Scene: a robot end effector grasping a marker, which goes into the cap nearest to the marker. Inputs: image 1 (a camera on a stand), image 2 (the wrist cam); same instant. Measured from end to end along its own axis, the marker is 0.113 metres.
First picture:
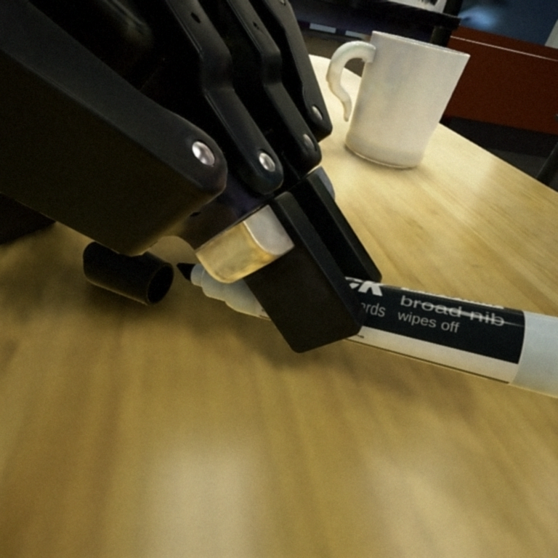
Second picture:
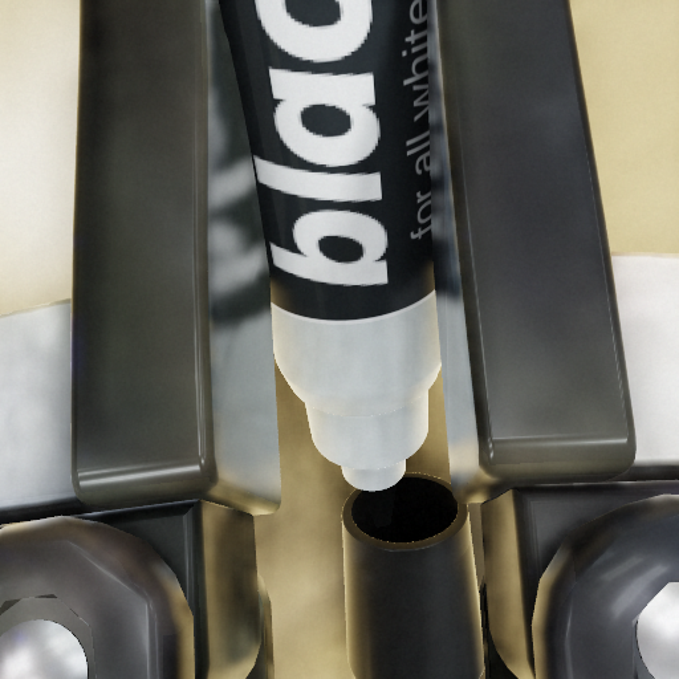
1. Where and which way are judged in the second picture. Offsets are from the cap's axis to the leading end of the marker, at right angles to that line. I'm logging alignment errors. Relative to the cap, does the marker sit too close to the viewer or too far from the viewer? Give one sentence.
It sits too close to the viewer.
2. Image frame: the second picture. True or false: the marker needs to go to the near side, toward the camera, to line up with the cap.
False
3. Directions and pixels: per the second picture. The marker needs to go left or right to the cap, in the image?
Right
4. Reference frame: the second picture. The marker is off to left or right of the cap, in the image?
Left
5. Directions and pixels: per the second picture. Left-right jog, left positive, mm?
-3 mm
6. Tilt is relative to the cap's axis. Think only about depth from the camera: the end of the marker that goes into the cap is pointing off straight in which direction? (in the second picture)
Away from the camera
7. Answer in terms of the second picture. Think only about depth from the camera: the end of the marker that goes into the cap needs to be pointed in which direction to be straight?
Toward the camera
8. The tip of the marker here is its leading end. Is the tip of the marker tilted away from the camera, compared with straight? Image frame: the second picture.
Yes
